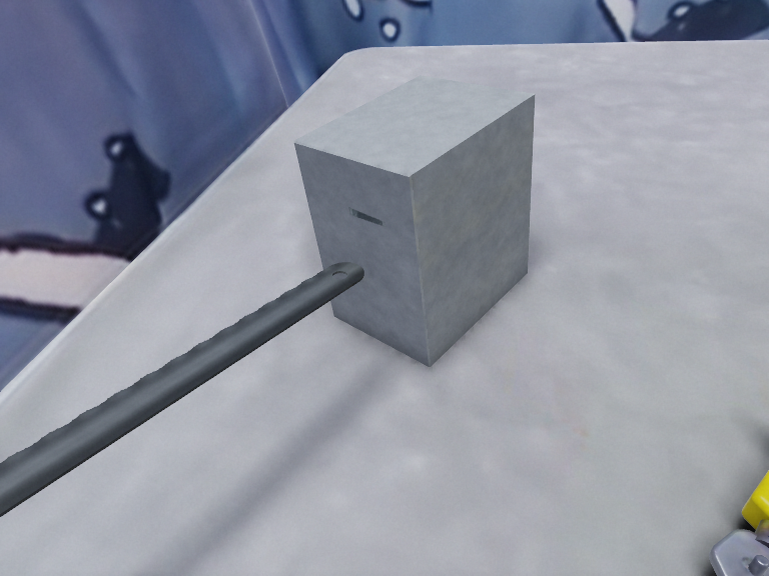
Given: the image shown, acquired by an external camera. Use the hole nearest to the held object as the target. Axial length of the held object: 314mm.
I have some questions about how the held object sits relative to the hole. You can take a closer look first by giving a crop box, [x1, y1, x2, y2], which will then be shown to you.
[220, 90, 490, 360]
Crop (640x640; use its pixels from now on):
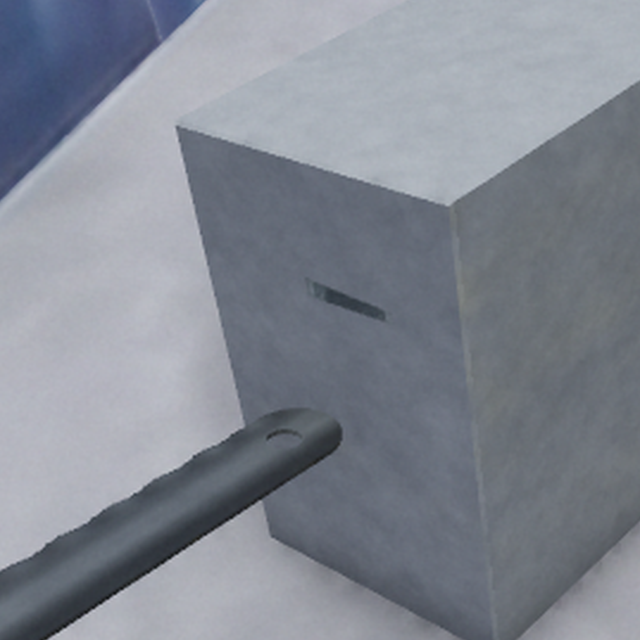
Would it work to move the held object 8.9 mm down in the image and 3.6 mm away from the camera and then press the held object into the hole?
No. That move goes the wrong way. Swing the held object's rear end 3 degrees down in the image and 7 degrees away from the camera, pivoting on its leading end. Shift the held object 8.9 mm up in the image and 3.6 mm away from the camera. Then push it straight in.
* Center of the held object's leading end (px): (326, 415)
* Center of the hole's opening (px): (349, 304)
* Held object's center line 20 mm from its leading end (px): (196, 496)
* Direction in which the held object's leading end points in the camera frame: [0.63, -0.44, 0.65]
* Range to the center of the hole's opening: 16.2 cm
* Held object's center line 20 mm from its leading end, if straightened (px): (192, 512)
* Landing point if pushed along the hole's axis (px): (407, 356)
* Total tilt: 8 degrees
